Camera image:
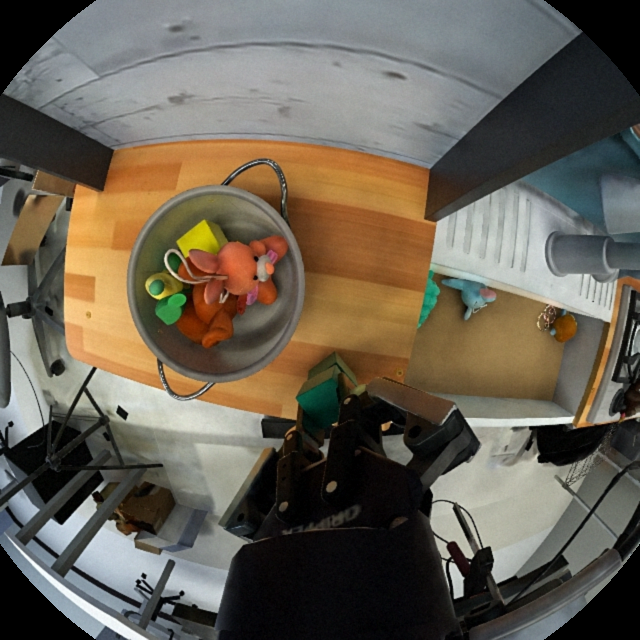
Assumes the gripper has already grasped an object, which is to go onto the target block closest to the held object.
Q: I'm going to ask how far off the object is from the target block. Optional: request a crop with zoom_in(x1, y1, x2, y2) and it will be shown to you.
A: zoom_in(260, 350, 370, 460)
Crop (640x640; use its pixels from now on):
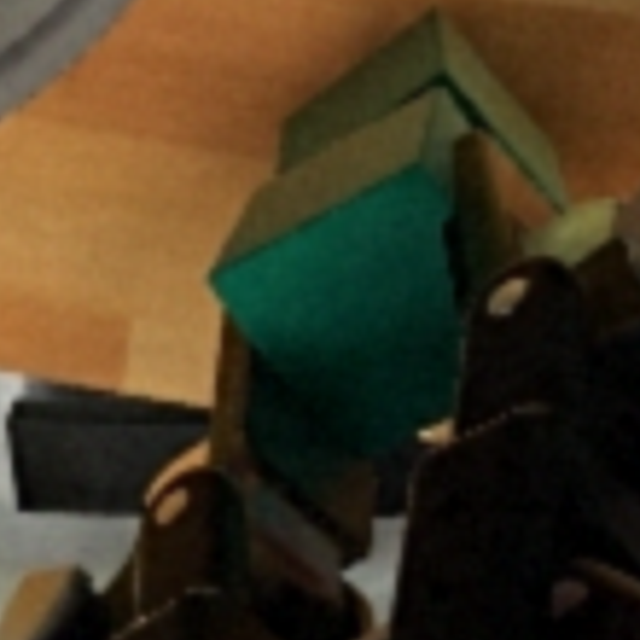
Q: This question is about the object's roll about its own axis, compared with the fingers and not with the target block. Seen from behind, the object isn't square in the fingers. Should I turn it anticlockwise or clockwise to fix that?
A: anticlockwise
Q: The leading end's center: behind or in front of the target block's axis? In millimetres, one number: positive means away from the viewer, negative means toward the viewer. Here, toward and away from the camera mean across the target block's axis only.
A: -0.3
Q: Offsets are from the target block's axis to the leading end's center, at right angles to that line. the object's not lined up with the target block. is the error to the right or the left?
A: to the left
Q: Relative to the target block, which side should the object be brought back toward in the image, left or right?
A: Right
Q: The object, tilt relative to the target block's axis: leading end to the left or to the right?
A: right
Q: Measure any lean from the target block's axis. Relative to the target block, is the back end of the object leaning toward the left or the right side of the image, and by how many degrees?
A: Toward the left side, 7 degrees
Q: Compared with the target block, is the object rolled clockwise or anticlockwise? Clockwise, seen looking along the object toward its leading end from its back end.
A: clockwise
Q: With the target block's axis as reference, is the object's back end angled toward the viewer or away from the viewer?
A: toward
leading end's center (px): (406, 227)
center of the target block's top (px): (425, 215)
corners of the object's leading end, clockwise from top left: (253, 188), (442, 81), (561, 264), (373, 362)
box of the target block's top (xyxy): [269, 69, 579, 350]
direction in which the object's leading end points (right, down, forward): [0.14, -0.14, 0.98]
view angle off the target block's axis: 25°
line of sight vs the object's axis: 23°
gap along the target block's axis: 3.9 mm
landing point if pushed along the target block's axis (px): (406, 215)
